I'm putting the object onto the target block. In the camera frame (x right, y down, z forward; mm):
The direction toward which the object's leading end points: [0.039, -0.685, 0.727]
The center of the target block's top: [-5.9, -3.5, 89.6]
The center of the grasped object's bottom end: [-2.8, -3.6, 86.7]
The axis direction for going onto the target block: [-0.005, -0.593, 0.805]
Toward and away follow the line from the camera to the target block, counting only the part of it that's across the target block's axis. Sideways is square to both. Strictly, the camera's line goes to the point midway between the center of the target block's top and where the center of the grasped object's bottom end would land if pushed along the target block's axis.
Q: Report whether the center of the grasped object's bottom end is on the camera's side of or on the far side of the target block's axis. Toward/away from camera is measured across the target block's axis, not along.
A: camera's side
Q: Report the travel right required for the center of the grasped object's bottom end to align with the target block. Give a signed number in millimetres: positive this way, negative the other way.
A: -3
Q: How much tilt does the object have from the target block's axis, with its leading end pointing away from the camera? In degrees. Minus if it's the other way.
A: -7
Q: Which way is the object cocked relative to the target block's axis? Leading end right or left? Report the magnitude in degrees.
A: 2° right
